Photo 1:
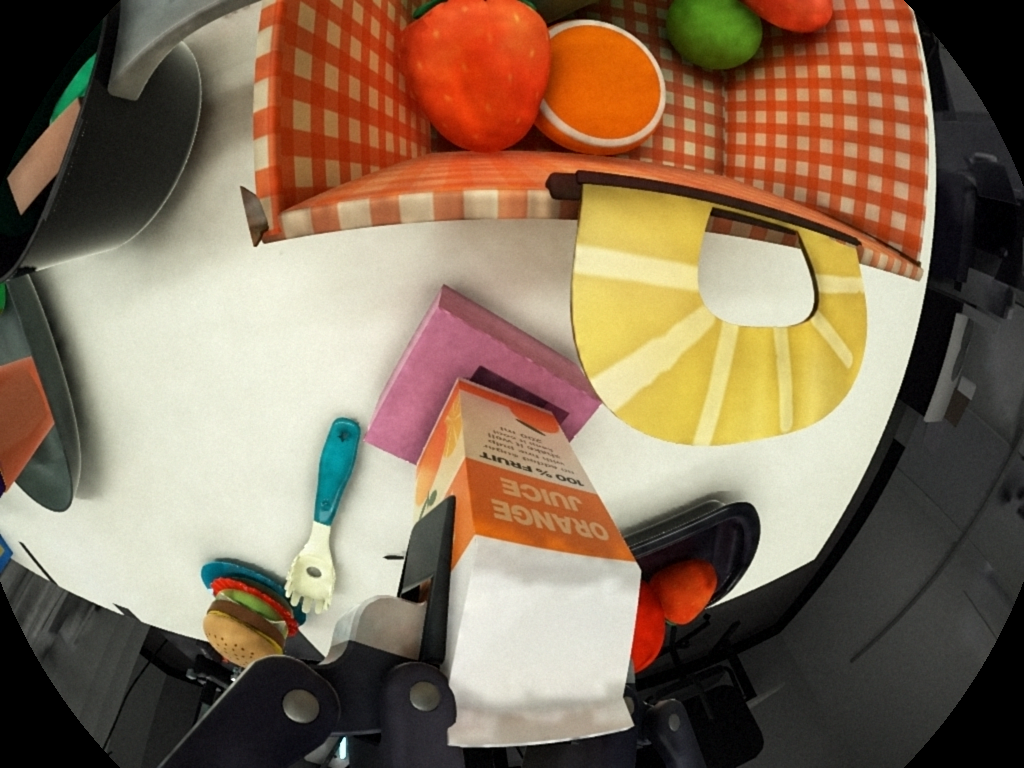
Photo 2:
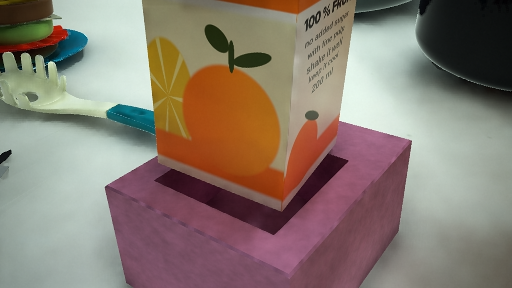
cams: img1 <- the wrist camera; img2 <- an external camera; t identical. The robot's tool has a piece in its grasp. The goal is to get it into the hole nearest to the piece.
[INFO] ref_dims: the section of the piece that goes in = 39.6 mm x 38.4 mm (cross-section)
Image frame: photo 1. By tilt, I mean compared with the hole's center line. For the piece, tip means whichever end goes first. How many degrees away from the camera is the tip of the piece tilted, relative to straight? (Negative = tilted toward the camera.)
3.6°
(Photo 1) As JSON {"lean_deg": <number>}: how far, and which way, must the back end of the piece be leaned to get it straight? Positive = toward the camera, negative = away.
{"lean_deg": -3.6}
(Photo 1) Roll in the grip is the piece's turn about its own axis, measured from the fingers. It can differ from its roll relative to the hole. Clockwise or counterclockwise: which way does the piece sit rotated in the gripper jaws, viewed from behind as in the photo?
Counterclockwise
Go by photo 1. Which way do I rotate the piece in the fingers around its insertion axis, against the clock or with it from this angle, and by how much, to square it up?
With the clock, 9.1°
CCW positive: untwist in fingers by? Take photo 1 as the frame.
-9.1°
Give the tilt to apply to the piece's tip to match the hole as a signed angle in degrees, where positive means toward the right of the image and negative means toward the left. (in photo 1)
+3.2°
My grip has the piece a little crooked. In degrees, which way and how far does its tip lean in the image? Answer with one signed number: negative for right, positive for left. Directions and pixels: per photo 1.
3.2°
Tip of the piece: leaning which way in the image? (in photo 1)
Left
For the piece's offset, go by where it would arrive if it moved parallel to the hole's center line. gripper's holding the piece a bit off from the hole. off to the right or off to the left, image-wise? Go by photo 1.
to the left
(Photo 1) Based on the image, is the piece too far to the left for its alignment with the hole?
Yes
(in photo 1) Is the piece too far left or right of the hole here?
left
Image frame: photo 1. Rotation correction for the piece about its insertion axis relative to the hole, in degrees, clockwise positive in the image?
+6.6
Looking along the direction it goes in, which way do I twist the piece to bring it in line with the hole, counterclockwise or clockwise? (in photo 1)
Twist it 6.6° clockwise.
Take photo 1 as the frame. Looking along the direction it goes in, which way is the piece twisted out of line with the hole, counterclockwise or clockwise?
It's twisted 6.6° counterclockwise out of line.
